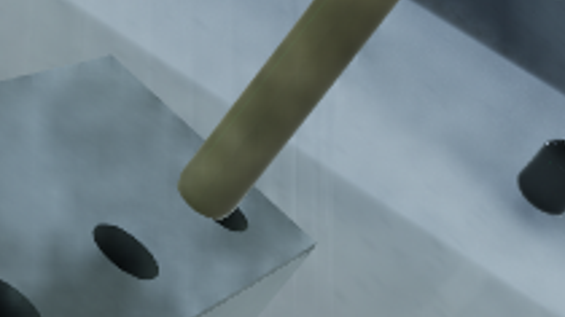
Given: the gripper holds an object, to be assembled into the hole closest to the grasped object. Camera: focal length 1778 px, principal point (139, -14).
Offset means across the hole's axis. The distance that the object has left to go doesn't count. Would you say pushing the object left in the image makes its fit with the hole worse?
No
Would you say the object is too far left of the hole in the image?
No
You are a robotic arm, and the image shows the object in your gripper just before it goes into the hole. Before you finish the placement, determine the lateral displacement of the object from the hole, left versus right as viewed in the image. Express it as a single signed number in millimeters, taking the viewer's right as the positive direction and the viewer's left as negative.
+2.4 mm
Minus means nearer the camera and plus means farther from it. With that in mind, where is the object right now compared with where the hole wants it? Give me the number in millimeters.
+4.5 mm
